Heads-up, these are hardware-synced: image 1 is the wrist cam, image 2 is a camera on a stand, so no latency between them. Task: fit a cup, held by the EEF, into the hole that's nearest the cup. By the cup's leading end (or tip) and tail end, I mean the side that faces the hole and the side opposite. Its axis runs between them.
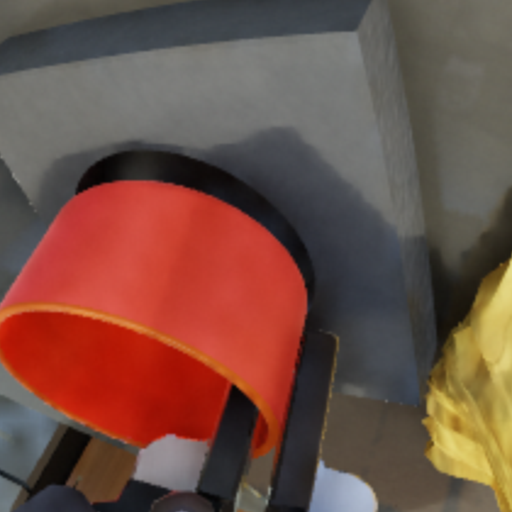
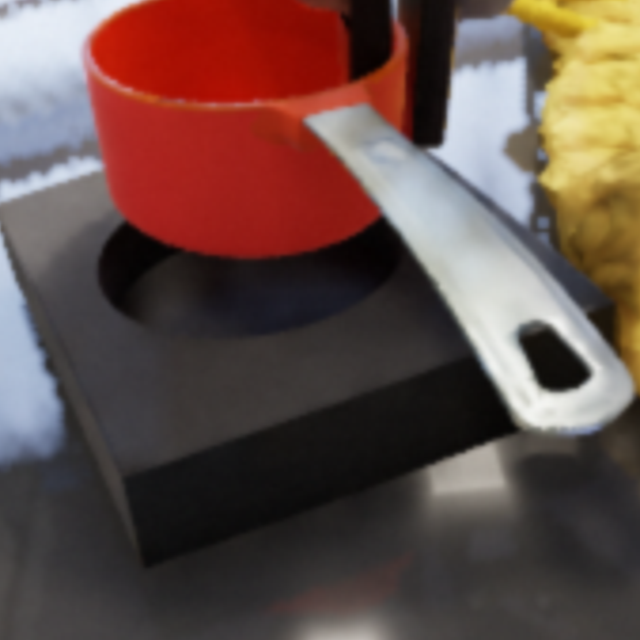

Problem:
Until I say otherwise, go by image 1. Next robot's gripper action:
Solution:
Swing the cup's tail end 6.2 degrees left, pivoting on its leading end. Move the cup 7.7 mm to the far side. Then push it straight in.
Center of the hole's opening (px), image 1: (188, 254)
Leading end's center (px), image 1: (179, 269)
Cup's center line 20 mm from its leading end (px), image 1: (148, 344)
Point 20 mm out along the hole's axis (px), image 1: (151, 317)
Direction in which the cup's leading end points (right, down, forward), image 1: [0.31, -0.79, 0.52]
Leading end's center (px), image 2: (252, 182)
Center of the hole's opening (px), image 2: (248, 244)
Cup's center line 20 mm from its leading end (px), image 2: (247, 94)
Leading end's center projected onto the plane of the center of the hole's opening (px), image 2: (259, 224)
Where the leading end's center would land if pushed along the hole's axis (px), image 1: (198, 238)
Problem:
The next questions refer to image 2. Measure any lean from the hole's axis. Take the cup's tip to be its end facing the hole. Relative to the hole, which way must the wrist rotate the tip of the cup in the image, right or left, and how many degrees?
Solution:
Right, 5.8 degrees
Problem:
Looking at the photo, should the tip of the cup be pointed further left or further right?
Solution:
It should be pointed further right.
